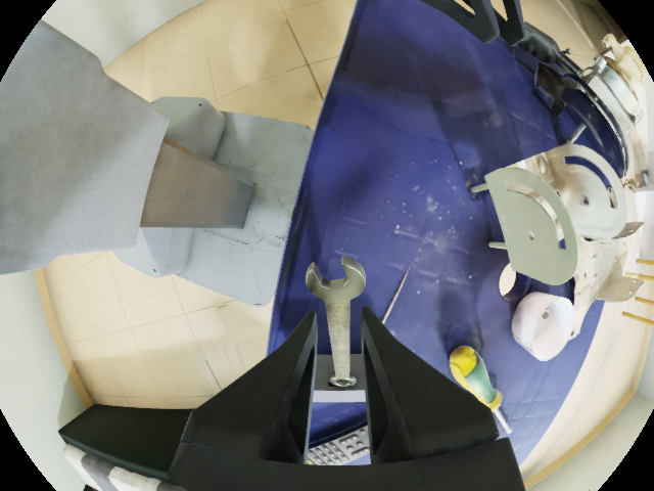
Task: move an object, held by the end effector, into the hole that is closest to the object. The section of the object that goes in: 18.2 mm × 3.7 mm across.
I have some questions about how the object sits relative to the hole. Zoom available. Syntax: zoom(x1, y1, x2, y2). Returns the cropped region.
zoom(290, 310, 400, 420)
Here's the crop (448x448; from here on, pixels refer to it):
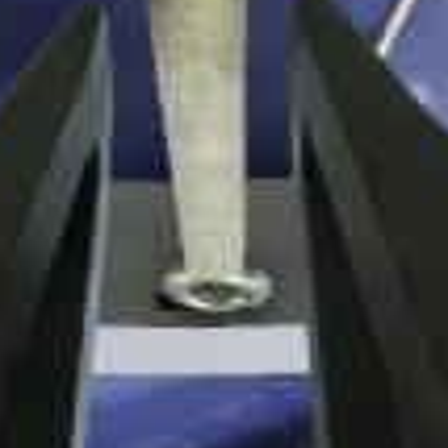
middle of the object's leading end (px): [217, 303]
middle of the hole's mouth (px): [206, 300]
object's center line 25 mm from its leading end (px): [213, 253]
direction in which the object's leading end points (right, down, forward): [0.08, 0.78, 0.62]
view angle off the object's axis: 20°
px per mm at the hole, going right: 5.5
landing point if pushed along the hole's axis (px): [217, 309]
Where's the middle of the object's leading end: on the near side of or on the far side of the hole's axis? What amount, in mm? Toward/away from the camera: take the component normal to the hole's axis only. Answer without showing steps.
2.2 mm to the near side
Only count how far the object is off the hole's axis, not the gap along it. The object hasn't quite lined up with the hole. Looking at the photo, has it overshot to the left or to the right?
It has overshot to the right.
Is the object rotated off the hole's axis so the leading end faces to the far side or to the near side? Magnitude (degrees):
10° to the far side
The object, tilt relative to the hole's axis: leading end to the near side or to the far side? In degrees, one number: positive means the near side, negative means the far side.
-10
